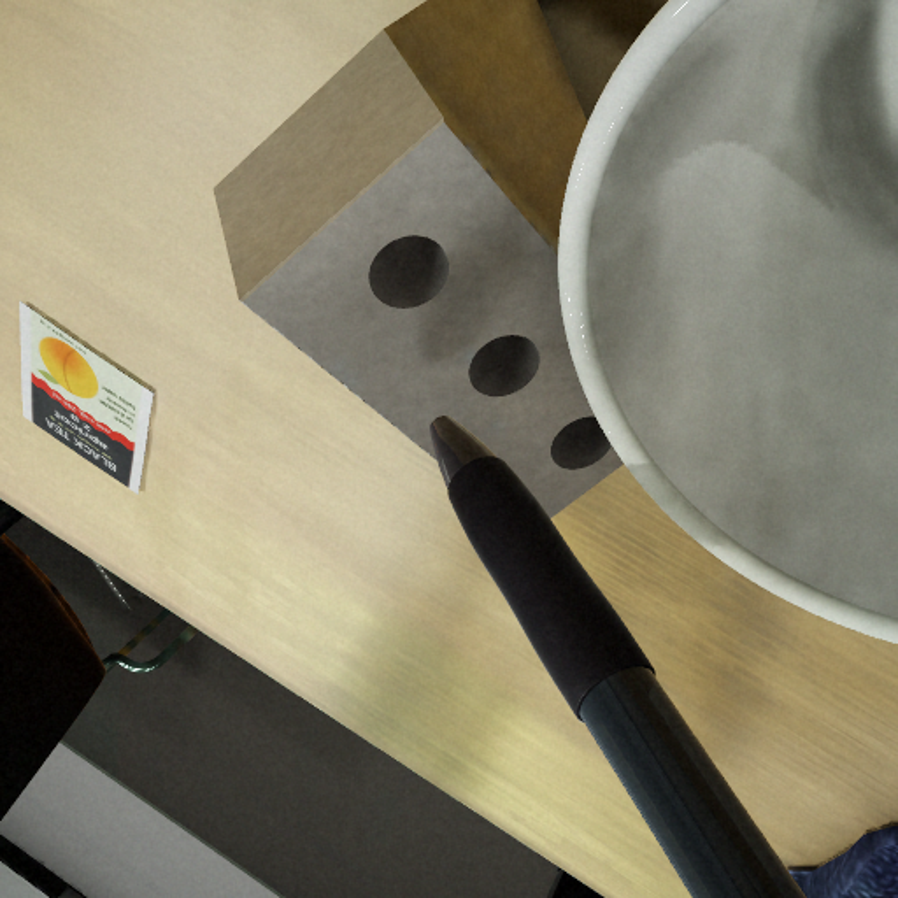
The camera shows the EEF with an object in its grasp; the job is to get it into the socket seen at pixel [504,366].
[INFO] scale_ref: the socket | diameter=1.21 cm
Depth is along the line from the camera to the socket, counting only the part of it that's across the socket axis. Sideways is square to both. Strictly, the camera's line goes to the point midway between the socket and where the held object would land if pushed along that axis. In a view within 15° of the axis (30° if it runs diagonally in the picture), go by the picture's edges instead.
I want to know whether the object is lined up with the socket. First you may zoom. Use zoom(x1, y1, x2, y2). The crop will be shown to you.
zoom(200, 150, 620, 570)
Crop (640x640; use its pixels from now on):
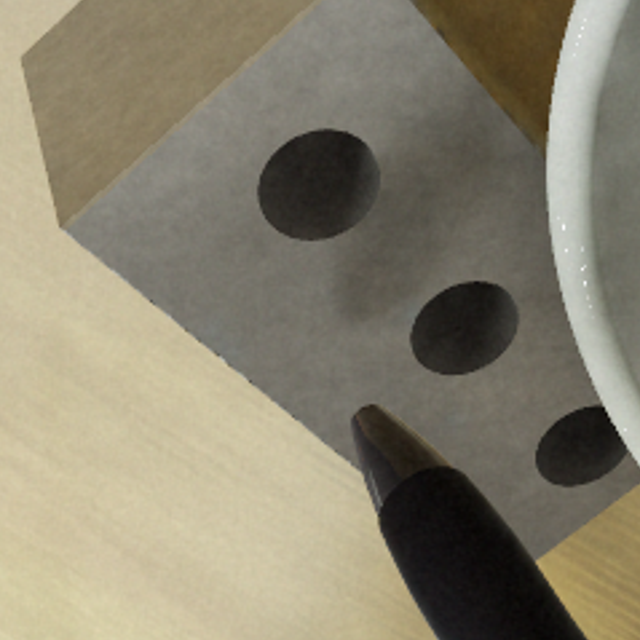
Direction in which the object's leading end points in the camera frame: [-0.39, -0.62, 0.68]
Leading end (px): (367,418)
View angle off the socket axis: 40 degrees

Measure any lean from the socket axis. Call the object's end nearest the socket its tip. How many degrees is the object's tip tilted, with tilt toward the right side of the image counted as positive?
-6°

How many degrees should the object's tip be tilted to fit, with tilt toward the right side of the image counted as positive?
6°

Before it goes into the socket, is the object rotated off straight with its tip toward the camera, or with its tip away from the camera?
It's rotated with its tip toward the camera.
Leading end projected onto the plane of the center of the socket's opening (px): (342,359)
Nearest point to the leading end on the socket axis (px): (496,386)
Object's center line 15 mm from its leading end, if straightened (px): (410,516)
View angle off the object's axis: 45 degrees
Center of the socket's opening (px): (465,329)
